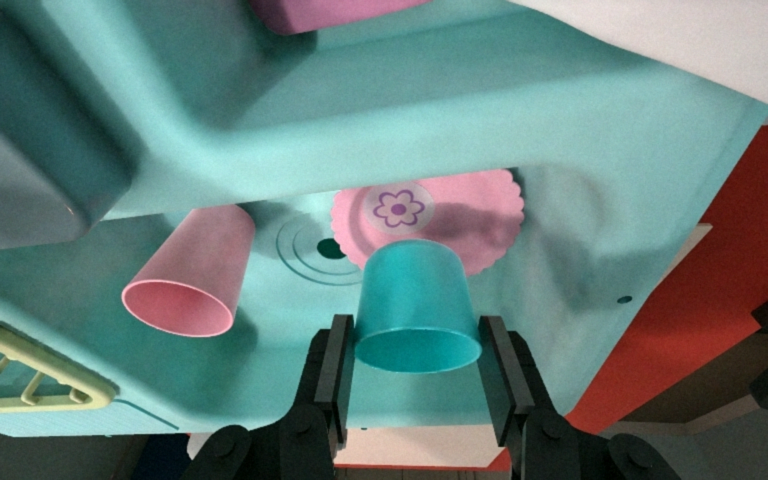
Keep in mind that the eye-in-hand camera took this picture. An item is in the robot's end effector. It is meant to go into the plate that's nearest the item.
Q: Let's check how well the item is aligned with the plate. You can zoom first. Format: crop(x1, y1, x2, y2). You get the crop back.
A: crop(240, 40, 590, 390)
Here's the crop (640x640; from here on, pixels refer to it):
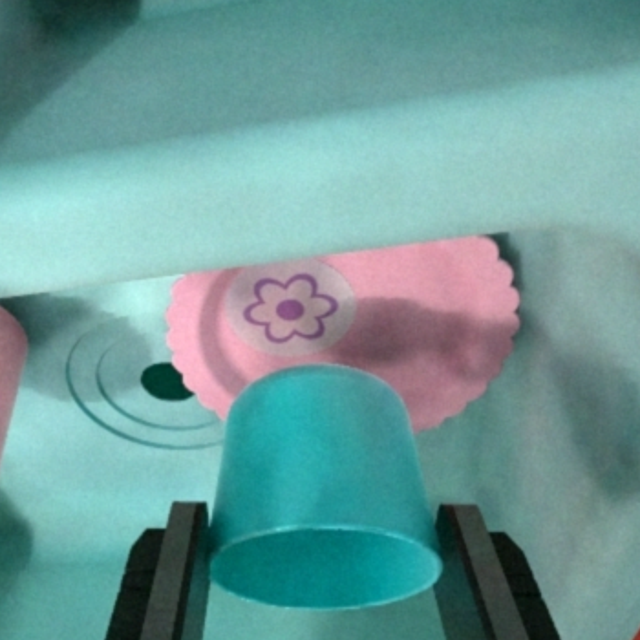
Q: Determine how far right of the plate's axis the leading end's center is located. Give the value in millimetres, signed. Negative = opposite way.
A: -4.9
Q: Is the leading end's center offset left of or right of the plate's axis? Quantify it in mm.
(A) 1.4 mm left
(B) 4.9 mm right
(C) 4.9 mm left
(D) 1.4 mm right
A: C
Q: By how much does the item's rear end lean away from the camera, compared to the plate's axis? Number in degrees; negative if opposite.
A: 6
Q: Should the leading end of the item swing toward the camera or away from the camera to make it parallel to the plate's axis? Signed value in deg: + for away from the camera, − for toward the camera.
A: 6
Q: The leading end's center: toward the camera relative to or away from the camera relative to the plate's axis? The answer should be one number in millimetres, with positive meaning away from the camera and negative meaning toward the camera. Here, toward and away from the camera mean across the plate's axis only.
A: 3.8
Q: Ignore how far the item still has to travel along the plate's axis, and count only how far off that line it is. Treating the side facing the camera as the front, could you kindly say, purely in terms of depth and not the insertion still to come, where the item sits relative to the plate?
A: Behind it
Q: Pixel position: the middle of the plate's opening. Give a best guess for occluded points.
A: (331,345)
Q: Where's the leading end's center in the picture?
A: (315,407)
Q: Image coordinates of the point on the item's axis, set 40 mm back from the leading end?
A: (321,566)
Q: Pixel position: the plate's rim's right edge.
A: (481,335)
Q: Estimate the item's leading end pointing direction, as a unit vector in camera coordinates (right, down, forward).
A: [0.02, -0.79, 0.61]
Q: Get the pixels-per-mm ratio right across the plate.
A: 3.8
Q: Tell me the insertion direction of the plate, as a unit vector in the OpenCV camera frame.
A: [0.02, -0.71, 0.70]
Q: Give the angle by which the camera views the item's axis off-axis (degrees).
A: 56 degrees
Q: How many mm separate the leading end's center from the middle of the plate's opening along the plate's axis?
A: 17.8 mm
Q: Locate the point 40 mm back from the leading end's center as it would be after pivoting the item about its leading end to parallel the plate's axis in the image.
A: (323,557)
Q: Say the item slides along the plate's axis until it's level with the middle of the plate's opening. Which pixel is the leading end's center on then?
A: (313,356)
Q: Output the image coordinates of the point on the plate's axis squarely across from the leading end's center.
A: (335,395)
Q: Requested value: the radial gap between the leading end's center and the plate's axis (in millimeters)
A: 6.2 mm
